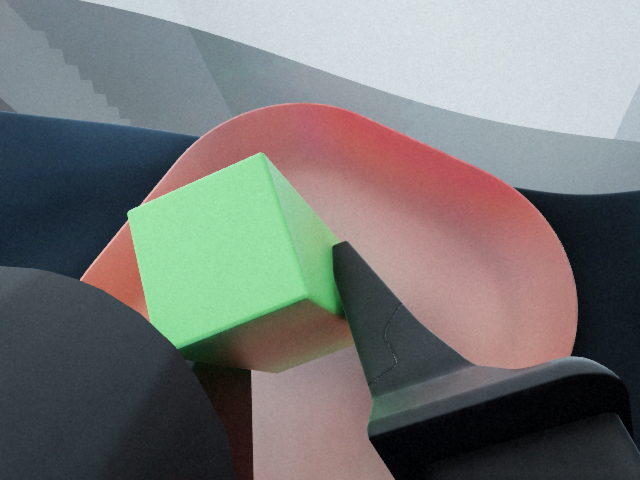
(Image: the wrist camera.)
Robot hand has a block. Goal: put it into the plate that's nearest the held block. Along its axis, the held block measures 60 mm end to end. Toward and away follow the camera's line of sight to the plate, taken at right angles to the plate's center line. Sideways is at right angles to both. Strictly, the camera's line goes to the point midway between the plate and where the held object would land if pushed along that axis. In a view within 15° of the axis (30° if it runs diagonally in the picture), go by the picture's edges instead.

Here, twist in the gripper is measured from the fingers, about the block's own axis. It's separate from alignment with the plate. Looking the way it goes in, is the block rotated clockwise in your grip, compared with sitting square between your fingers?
No

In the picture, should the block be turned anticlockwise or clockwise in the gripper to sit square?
clockwise

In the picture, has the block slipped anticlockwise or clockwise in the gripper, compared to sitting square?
anticlockwise

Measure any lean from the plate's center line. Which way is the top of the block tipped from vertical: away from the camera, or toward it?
toward

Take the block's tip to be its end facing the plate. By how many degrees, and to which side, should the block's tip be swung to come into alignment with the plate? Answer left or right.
12 degrees, left

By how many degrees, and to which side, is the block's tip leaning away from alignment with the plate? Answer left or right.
12 degrees, right

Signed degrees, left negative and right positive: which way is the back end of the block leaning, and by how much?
-12°

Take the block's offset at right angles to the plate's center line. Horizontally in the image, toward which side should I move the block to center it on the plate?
The left.

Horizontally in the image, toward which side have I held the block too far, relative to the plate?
The right.

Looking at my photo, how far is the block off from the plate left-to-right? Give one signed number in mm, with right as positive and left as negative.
+1.0 mm

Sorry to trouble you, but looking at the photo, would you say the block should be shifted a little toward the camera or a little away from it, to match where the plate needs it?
away

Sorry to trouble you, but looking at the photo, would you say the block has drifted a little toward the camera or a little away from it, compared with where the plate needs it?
toward
